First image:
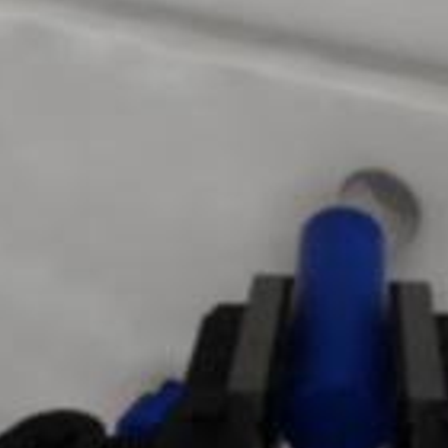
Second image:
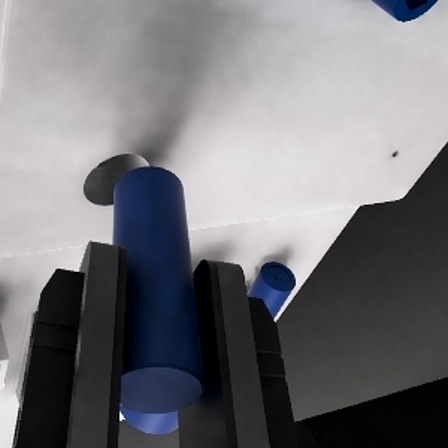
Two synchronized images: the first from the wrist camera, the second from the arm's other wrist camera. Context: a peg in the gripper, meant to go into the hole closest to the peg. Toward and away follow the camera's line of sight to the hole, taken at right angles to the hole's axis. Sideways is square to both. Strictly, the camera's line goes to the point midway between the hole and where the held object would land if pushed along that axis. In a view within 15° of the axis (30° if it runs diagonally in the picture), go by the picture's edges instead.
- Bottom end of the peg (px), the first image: [341, 242]
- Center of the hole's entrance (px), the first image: [378, 210]
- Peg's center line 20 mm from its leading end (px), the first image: [339, 308]
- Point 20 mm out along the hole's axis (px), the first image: [336, 263]
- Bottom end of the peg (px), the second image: [148, 191]
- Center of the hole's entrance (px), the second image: [117, 180]
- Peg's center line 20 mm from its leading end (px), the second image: [151, 257]
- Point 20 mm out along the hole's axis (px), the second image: [149, 243]
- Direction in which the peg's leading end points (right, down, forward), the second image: [0.00, -0.65, 0.76]
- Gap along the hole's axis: 8.0 mm
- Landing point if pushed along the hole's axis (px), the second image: [136, 168]
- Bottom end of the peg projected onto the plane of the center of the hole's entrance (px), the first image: [358, 222]
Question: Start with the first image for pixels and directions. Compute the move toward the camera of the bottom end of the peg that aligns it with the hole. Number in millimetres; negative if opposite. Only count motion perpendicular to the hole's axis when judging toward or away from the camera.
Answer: 5.2
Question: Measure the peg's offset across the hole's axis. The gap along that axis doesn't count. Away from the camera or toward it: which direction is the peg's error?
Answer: Away from the camera.
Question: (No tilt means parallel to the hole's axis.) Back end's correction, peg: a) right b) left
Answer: b
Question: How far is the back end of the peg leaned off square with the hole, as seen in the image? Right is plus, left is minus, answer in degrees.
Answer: 20°
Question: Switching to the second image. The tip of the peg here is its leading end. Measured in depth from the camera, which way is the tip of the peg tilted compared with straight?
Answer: Away from the camera
